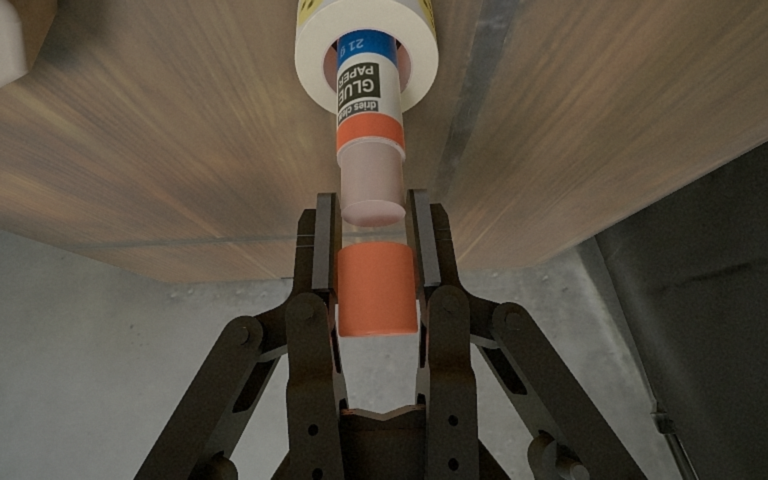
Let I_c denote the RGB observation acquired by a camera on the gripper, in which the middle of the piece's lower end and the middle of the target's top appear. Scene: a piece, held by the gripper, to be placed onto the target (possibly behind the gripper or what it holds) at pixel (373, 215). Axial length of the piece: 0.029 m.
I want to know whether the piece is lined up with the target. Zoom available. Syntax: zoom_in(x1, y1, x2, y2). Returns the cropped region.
zoom_in(310, 150, 520, 360)
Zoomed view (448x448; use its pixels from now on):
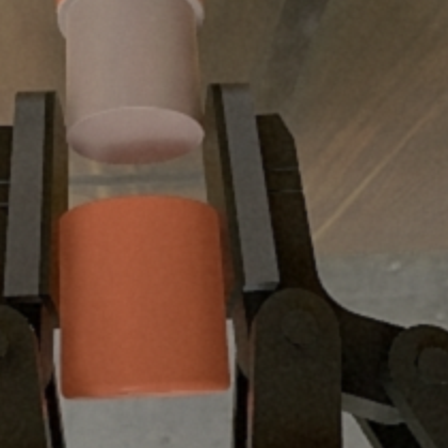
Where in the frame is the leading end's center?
(138, 220)
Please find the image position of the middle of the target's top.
(135, 139)
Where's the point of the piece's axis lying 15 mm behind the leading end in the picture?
(142, 308)
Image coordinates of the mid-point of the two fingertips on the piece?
(135, 143)
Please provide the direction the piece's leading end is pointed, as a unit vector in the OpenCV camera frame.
[-0.05, -0.94, 0.32]
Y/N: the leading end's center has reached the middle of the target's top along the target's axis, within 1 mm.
No
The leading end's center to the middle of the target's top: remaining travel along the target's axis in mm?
13.7 mm
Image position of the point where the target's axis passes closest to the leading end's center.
(138, 214)
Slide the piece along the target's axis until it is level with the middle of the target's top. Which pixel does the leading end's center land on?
(136, 146)
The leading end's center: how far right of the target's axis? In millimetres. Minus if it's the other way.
0.0
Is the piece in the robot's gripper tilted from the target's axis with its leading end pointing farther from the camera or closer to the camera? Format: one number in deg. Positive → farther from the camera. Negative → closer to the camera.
-1
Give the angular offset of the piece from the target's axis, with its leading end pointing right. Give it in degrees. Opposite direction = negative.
0
